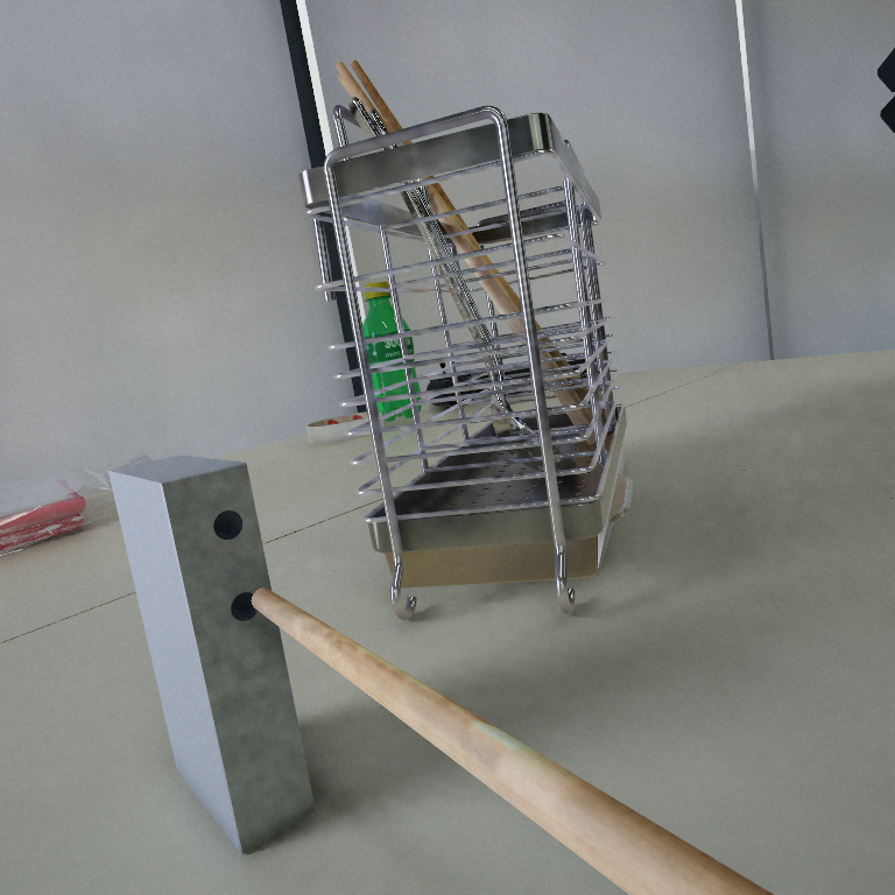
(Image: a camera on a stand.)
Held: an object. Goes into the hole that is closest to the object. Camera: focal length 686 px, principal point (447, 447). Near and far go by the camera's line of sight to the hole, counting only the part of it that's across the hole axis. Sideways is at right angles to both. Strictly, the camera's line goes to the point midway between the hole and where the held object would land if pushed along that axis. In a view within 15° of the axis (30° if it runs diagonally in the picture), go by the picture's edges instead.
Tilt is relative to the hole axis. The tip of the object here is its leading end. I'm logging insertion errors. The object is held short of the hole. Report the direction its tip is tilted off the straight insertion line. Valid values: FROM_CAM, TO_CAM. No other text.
TO_CAM

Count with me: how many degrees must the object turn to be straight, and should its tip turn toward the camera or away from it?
7 degrees, away from the camera.

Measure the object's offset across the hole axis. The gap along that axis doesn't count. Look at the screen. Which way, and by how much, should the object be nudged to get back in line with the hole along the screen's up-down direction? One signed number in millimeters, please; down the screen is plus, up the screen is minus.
+2.7 mm

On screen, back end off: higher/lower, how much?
Lower, 4°
